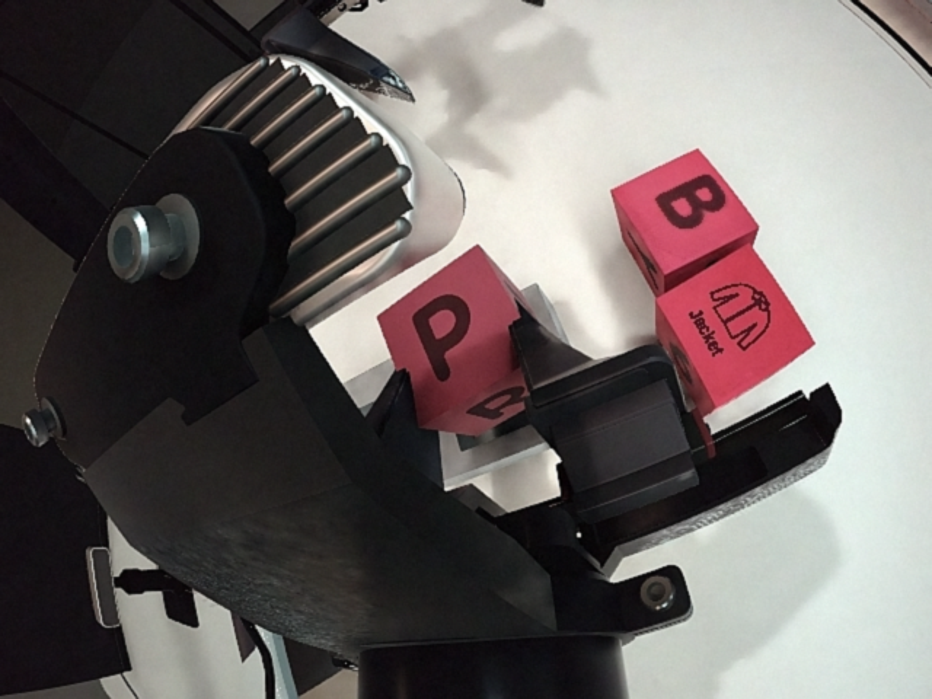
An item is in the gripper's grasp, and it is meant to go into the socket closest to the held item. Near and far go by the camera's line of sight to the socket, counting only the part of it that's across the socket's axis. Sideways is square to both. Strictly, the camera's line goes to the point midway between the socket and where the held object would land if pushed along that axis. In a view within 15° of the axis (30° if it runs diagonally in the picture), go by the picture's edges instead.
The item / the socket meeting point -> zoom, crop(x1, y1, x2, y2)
crop(340, 220, 630, 510)
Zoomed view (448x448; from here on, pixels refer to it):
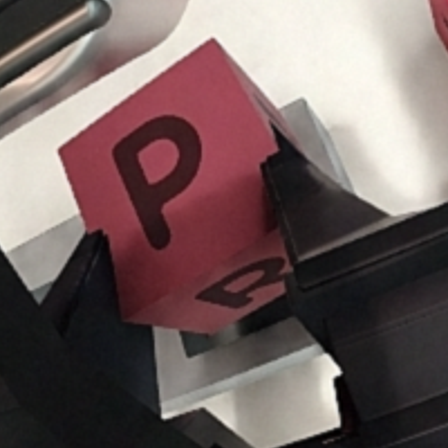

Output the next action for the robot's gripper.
Twist the item 7° clockwise, as seen from its rear end. Move the item 10 mm toward the bottom of the picture and 3 mm further from the camera. Then push it straight in.

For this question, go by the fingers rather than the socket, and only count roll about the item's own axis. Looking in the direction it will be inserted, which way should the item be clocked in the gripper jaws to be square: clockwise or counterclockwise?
Clockwise

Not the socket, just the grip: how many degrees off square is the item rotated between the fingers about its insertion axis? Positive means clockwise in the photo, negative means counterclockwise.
-8°

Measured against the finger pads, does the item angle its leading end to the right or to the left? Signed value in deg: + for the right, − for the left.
0

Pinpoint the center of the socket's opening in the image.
[233, 252]

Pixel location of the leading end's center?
[246, 220]

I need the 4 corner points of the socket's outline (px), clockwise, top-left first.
[143, 213], [279, 145], [339, 296], [187, 359]

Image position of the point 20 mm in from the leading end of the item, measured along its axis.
[219, 204]

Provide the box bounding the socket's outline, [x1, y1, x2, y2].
[143, 145, 339, 359]

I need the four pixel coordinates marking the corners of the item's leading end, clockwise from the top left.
[149, 196], [279, 110], [359, 248], [211, 335]

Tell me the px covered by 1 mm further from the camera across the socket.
3.0

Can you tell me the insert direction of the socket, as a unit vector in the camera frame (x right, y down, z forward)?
[0.43, 0.24, 0.87]

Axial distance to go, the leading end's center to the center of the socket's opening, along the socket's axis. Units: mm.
9 mm

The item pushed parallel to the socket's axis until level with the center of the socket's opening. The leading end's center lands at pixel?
[257, 227]

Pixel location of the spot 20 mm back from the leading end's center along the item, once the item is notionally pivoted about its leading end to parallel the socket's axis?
[219, 204]

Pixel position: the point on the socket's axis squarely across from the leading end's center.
[222, 246]
